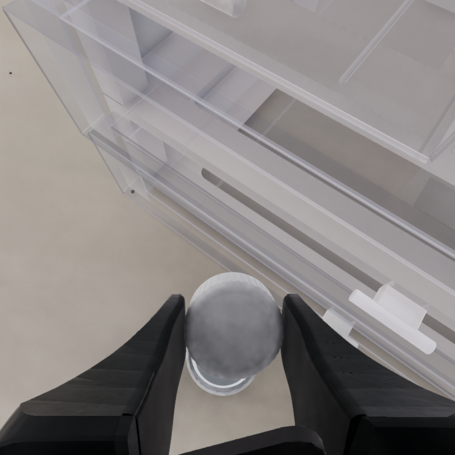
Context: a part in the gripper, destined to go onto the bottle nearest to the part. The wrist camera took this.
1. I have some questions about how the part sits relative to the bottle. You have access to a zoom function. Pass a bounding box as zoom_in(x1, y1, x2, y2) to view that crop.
zoom_in(90, 230, 310, 450)
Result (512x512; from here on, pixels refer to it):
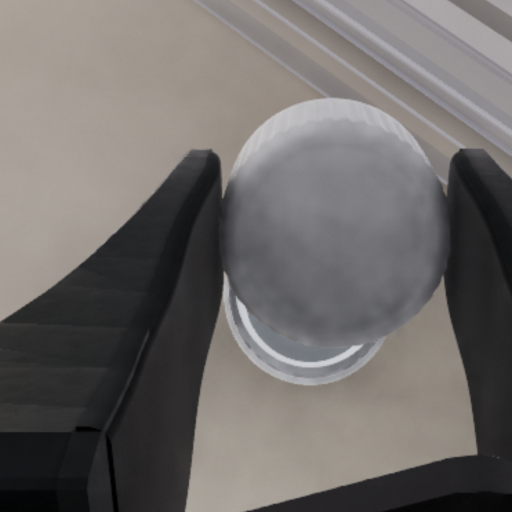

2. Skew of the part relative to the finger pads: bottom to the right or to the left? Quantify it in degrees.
1° left

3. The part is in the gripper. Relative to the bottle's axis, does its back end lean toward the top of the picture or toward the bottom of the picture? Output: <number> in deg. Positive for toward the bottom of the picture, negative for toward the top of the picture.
27

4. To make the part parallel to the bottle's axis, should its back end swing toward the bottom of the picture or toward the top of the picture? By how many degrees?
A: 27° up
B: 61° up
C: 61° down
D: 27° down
A

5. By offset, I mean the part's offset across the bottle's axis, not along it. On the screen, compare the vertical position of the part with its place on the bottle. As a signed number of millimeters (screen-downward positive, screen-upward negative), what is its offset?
-13.1 mm

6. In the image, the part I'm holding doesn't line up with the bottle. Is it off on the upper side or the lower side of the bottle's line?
upper

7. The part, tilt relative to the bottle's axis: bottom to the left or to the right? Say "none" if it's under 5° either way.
none

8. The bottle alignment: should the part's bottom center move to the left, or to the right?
left
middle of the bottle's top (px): (311, 283)
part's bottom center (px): (331, 198)
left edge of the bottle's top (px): (228, 282)
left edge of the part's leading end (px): (228, 198)
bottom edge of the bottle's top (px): (310, 375)
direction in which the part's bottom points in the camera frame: [-0.02, -0.06, 1.00]
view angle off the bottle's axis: 3°
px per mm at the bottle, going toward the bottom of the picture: 5.7

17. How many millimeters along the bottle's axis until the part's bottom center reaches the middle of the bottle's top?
Unclear when looking along the axis: probably 7 to 23 mm. A look from the side would help.
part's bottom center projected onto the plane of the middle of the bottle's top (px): (328, 210)
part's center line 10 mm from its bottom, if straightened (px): (333, 188)
